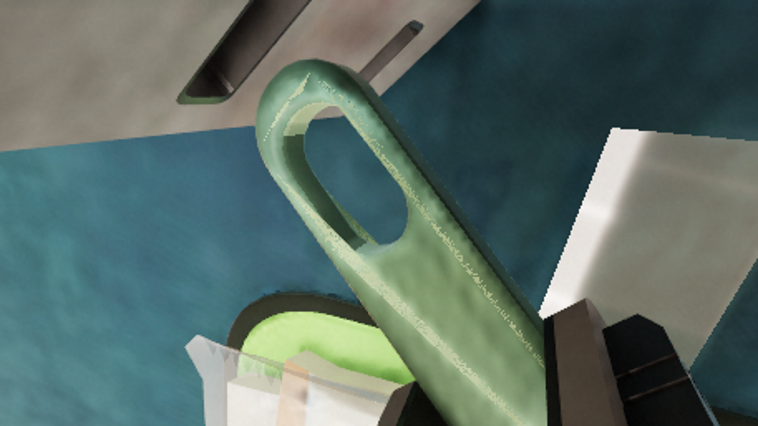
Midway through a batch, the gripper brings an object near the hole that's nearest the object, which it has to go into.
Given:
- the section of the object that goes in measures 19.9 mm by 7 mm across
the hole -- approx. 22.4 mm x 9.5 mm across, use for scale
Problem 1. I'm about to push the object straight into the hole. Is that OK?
Not yet. Swing the object's tail end 4° to the right, pivoting on its leading end. Then push it straight in.
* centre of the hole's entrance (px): [250, 41]
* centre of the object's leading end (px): [285, 76]
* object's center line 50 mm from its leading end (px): [479, 363]
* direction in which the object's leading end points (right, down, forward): [-0.55, -0.81, -0.20]
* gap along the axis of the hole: 6 mm
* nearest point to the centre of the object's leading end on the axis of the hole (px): [281, 80]
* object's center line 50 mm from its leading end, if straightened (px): [493, 349]
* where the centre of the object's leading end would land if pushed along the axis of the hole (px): [254, 36]
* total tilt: 4°
